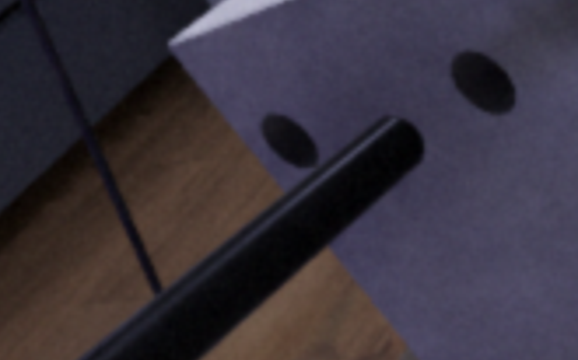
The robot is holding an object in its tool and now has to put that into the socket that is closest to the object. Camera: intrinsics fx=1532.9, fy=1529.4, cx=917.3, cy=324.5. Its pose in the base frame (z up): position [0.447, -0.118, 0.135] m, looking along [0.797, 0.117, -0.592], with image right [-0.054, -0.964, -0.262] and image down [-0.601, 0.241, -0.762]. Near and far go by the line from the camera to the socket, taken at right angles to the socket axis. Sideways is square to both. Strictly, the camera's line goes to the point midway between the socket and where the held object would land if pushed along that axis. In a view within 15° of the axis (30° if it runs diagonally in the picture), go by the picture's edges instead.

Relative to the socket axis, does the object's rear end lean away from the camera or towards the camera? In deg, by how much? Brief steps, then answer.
If it were straight, the object would be seen about 54° from end-on
It's seen about 51° from end-on
Its rear end leans 54 - 51 = 3° towards the camera, so its leading end points away from the camera
Answer: 3 degrees towards

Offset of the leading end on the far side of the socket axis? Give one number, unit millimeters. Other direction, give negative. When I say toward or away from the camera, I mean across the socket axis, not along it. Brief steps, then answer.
Leading end at [405, 135], socket at [483, 83]
Gap along the axis ≈ 4.6 mm
Pushed straight in, it lands at [439, 103]
Its miss has a component of 45.3 px away from the camera
Scale that way ≈ 7.78 px/mm
Offset = 45.3 / 7.78 = 5.8 mm
Answer: 5.8

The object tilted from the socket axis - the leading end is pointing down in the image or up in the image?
down

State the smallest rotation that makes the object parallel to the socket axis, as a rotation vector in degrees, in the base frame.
[-2, -3, -2]

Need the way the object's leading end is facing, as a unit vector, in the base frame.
[0.91, -0.41, -0.06]

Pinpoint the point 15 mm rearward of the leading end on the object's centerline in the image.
[280, 241]

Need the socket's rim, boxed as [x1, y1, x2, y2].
[450, 50, 515, 114]

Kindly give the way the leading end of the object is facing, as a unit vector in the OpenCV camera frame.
[0.36, -0.60, 0.72]
